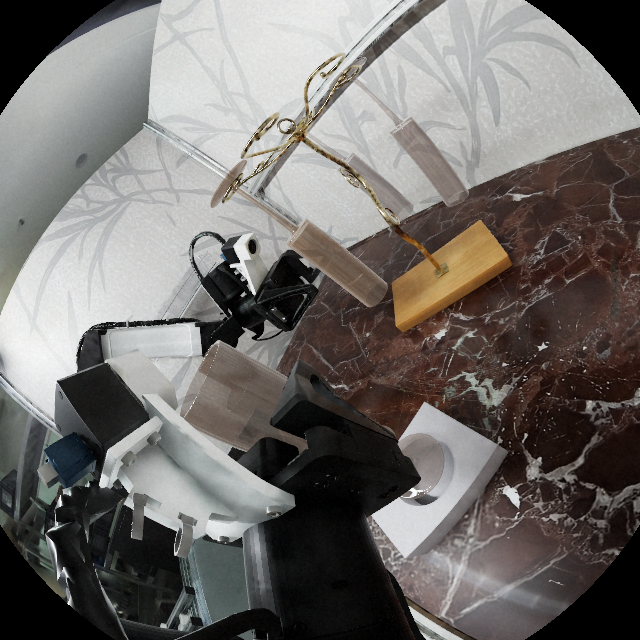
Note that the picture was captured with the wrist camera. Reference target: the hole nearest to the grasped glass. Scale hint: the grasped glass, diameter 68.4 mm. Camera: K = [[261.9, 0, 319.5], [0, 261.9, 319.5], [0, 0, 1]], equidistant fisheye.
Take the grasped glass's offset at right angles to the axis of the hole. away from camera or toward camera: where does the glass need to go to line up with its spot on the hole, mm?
toward camera, 4.9 mm
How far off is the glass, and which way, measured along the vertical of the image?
3.0 mm toward the top
